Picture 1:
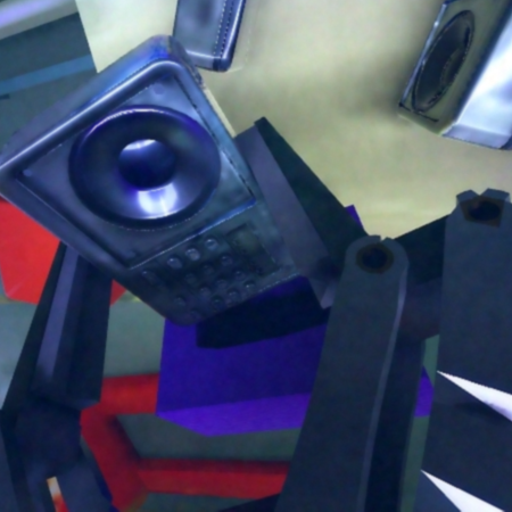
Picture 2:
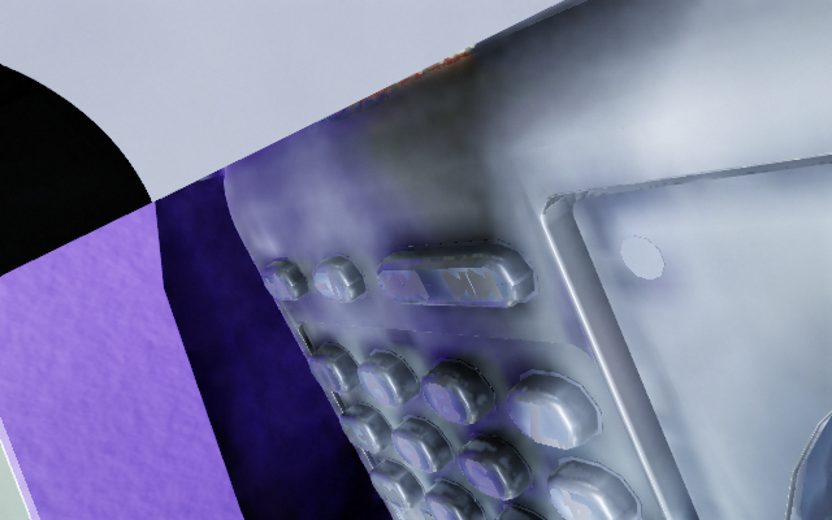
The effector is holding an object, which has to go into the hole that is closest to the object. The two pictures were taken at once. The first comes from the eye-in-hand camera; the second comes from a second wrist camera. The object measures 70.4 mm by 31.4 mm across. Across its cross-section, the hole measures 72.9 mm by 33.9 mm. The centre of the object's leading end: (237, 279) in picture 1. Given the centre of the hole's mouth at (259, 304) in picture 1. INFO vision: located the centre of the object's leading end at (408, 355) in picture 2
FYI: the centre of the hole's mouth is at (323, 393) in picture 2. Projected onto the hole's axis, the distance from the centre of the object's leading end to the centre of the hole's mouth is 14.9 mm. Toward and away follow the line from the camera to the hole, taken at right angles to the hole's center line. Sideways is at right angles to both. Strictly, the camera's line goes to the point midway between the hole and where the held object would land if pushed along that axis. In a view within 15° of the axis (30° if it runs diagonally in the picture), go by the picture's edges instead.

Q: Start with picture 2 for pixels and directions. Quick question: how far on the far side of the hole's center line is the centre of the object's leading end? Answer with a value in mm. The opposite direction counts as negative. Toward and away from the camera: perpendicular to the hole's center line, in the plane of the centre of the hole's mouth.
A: 4
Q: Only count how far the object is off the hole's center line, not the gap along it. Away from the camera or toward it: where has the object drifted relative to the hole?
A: Away from it
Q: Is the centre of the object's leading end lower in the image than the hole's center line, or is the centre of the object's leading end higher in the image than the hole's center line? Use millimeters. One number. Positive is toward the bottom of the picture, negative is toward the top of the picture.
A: -7
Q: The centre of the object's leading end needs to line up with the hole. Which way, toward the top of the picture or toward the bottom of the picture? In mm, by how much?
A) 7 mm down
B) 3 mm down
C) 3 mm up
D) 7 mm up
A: A
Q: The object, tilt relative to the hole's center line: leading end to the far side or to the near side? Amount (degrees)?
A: near side, 1°
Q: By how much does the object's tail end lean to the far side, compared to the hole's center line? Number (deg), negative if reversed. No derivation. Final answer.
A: 1
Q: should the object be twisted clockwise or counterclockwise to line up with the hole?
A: clockwise
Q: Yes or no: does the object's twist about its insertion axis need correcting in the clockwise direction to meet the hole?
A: Yes
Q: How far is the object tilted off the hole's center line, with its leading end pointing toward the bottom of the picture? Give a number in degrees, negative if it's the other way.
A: 0
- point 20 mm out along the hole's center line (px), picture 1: (241, 286)
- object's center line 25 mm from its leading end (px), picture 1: (212, 251)
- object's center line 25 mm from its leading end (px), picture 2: (534, 372)
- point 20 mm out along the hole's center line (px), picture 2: (392, 410)
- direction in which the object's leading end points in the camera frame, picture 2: [-0.55, 0.03, 0.83]
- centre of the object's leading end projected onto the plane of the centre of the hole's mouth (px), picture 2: (357, 349)
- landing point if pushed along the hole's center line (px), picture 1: (250, 293)
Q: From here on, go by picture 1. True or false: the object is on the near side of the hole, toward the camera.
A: False
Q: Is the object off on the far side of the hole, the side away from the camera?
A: Yes
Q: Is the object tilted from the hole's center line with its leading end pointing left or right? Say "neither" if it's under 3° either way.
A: neither
